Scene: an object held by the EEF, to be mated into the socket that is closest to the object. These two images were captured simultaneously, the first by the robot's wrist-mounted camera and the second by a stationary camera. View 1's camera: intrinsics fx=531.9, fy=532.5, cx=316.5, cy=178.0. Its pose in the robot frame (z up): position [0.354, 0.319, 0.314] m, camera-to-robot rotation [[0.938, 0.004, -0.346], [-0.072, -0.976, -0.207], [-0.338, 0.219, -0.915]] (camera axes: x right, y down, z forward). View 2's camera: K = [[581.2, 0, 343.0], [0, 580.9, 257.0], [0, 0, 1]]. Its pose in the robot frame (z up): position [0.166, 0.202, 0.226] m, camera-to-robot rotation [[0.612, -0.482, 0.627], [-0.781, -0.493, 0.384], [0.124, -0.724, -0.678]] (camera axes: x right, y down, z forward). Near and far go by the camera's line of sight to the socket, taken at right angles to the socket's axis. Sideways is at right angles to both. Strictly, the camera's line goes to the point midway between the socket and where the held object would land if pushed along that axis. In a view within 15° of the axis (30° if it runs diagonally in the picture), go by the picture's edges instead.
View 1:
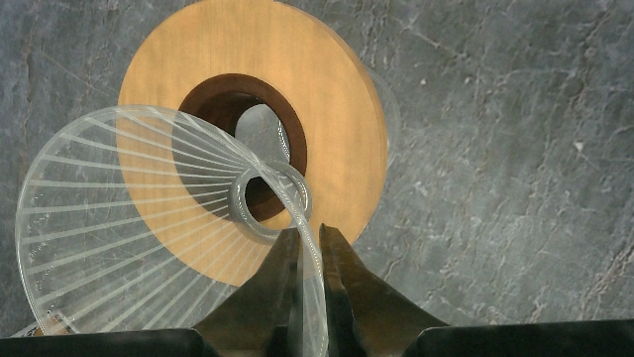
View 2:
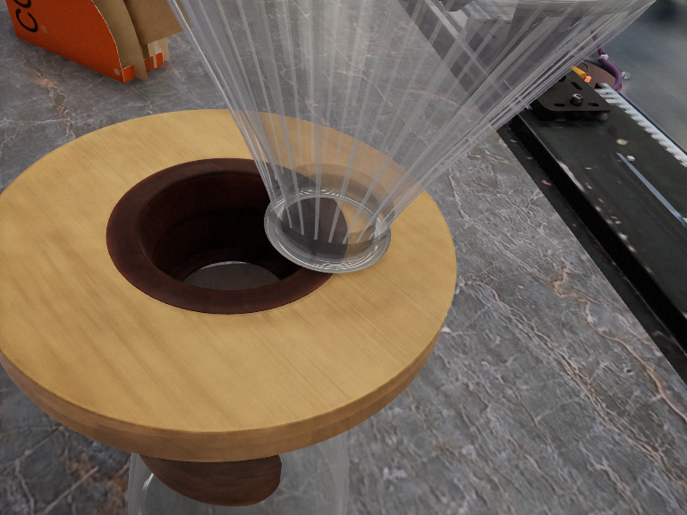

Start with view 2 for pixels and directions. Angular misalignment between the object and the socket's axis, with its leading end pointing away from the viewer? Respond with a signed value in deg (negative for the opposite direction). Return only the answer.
1
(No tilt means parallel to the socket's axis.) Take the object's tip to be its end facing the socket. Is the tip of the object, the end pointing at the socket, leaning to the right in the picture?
No
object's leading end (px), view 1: (274, 199)
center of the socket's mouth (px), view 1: (236, 150)
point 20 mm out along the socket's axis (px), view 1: (210, 159)
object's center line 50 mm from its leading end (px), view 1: (211, 245)
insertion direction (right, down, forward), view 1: [0.34, -0.22, 0.92]
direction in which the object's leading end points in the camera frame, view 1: [0.32, -0.26, 0.91]
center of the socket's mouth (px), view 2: (231, 224)
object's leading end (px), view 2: (327, 229)
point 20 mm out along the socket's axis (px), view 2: (230, 160)
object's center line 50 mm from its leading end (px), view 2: (362, 48)
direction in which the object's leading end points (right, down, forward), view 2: [-0.16, 0.71, 0.68]
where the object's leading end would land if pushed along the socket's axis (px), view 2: (327, 233)
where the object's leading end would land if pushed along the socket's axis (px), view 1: (275, 198)
